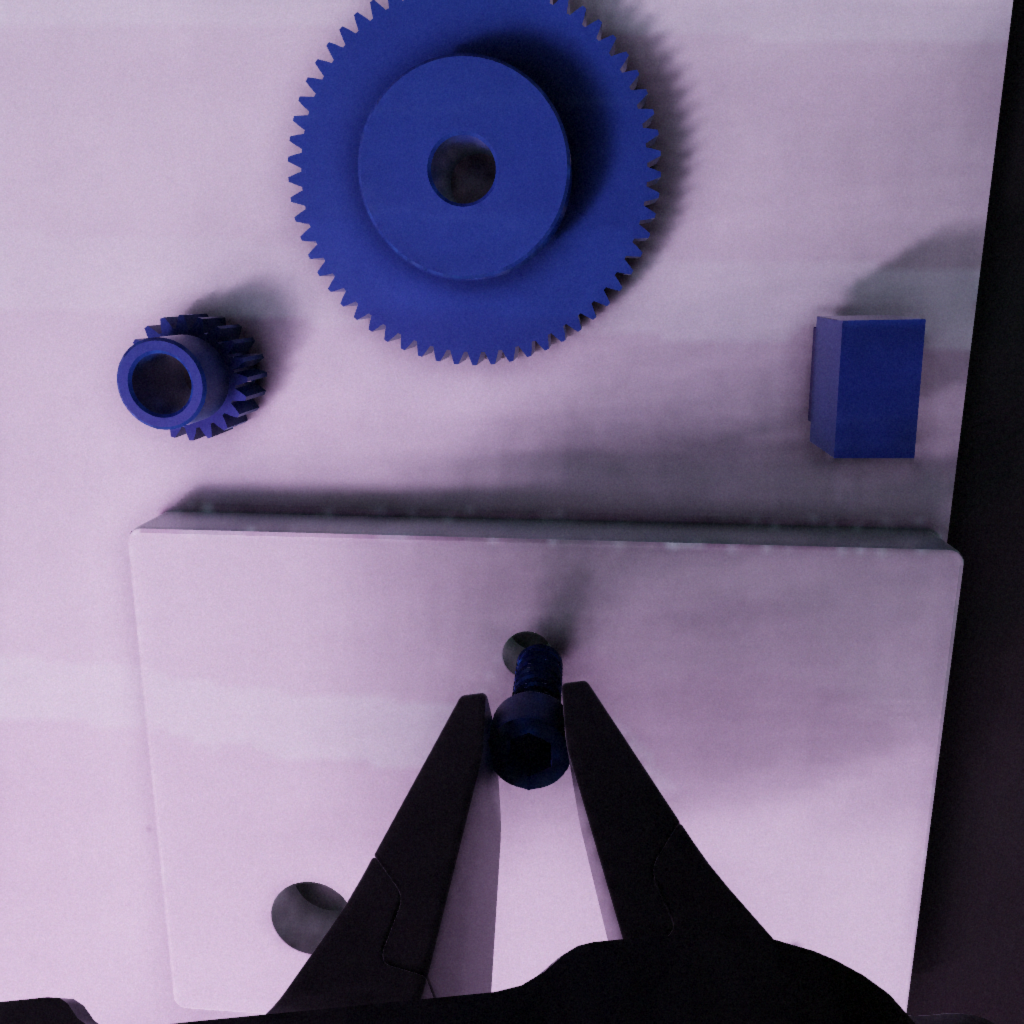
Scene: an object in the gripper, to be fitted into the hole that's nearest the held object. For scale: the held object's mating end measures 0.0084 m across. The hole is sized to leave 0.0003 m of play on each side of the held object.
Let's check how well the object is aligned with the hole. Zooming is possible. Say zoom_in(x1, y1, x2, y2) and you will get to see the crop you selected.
zoom_in(450, 610, 610, 770)
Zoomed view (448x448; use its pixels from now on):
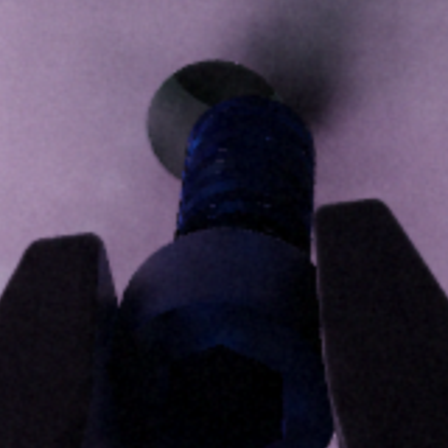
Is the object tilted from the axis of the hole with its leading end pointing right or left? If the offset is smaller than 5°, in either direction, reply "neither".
neither
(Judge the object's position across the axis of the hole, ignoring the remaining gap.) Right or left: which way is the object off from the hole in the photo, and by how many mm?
Right, 2.4 mm
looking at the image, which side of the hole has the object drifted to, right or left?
right
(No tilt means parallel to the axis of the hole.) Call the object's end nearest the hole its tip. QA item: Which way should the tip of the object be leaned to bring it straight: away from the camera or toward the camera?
The tip should be leaned 5° away from the camera.
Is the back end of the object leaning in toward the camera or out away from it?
away
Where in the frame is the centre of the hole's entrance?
(216, 126)
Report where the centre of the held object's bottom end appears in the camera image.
(251, 148)
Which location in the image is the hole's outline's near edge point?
(226, 62)
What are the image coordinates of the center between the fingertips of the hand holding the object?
(199, 281)
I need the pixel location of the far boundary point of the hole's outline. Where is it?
(207, 189)
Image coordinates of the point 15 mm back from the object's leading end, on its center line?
(237, 269)
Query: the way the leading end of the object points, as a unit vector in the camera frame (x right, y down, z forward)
[0.08, -0.32, 0.94]
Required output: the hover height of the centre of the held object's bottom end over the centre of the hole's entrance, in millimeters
2.9
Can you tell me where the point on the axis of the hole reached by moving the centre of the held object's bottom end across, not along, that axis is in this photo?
(213, 144)
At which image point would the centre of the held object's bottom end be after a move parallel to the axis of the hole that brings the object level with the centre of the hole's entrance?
(253, 130)
